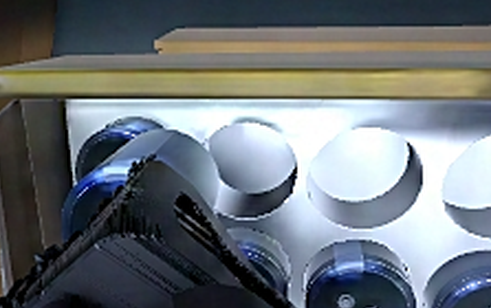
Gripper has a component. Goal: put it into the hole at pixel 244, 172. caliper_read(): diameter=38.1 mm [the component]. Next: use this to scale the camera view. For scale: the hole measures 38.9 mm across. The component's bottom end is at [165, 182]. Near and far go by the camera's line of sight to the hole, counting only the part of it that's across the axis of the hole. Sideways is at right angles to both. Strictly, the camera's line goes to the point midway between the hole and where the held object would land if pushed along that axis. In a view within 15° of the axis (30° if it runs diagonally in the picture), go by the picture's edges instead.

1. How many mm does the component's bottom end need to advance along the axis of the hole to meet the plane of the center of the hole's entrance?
Can't tell exactly from this far: about 21 to 44 mm. A closer look would settle it.
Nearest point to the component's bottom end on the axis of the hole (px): [234, 198]
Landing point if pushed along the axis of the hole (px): [184, 158]

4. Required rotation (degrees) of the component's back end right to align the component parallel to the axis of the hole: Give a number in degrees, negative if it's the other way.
0
